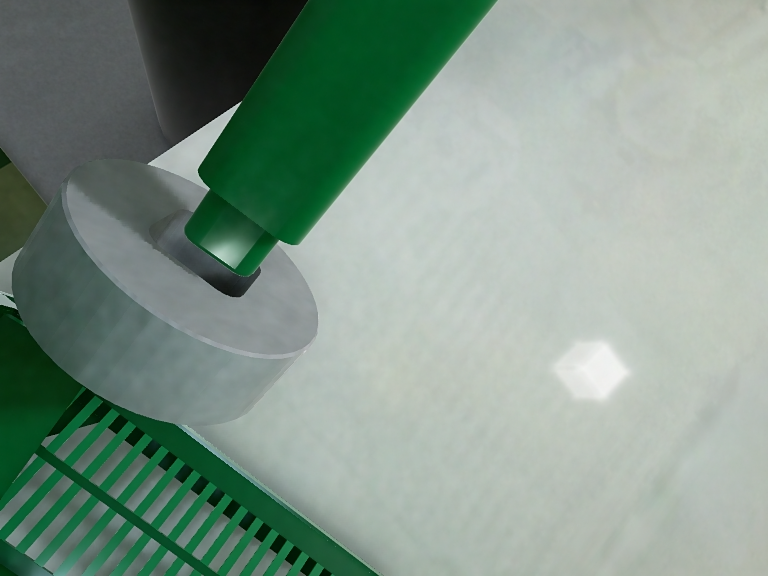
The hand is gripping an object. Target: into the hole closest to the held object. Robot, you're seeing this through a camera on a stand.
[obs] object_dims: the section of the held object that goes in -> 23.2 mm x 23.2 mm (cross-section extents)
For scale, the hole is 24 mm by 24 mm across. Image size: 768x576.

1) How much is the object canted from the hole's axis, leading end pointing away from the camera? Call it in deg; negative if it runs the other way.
5.1

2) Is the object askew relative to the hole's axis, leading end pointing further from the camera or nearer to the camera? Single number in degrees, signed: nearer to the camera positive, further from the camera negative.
-5.1

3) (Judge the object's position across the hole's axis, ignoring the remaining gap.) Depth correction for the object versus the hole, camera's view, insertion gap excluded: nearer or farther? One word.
farther

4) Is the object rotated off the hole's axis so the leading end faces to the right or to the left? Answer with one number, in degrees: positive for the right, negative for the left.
1.1

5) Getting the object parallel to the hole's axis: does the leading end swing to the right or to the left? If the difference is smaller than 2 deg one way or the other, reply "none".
none

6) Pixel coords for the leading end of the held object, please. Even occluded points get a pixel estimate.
(225, 243)

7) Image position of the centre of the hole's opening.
(209, 251)

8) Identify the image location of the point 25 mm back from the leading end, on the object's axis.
(292, 152)

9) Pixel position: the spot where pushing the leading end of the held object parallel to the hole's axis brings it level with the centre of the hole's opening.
(204, 270)
